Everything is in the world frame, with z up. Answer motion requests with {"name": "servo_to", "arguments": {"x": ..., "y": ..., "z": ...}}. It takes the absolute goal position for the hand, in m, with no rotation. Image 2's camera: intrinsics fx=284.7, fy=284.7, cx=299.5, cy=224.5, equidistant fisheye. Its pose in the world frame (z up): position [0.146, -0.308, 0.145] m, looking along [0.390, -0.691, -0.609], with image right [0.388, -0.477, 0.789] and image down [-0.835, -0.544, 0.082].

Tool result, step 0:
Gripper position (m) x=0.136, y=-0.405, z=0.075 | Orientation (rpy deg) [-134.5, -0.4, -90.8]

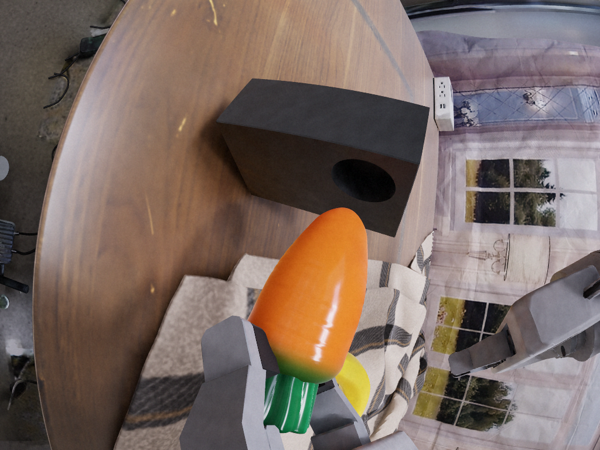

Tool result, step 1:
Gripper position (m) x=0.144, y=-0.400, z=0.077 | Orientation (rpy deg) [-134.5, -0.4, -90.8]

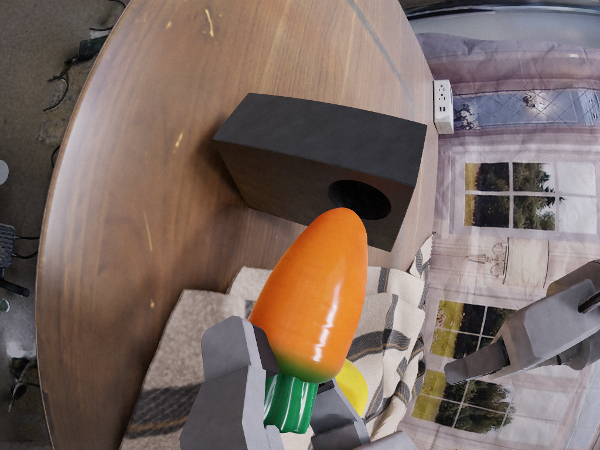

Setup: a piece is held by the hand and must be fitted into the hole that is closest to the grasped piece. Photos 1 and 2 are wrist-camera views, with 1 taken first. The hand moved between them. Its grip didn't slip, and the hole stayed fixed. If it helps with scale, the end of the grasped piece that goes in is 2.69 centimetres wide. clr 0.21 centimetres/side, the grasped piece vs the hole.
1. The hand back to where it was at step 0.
{"name": "servo_to", "arguments": {"x": 0.136, "y": -0.405, "z": 0.075}}

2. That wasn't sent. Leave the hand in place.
{"name": "servo_to", "arguments": {"x": 0.144, "y": -0.400, "z": 0.077}}
